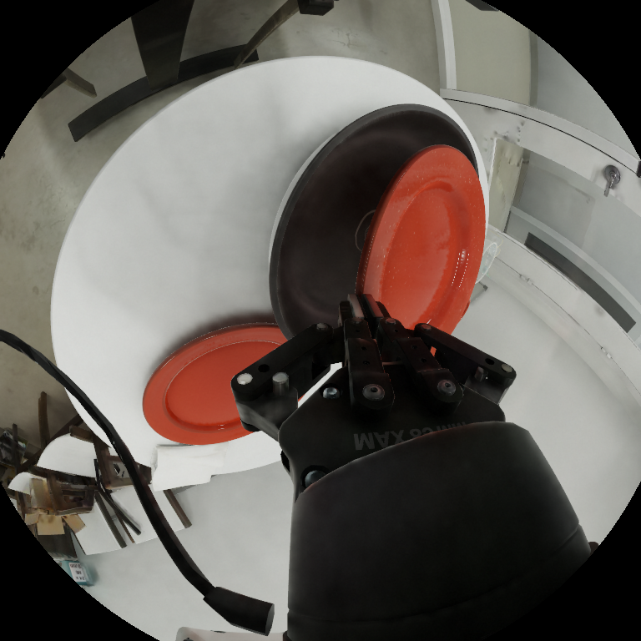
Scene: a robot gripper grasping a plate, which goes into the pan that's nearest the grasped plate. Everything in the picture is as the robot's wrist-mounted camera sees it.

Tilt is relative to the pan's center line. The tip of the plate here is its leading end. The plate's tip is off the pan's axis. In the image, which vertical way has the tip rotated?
Down
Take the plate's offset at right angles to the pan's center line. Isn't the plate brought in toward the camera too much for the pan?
No
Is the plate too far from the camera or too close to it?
Too far from the camera, by 15.0 mm.
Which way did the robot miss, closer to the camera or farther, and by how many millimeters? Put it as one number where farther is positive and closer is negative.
+15.0 mm
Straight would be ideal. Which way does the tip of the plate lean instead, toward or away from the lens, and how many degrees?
Away from the lens, 2°
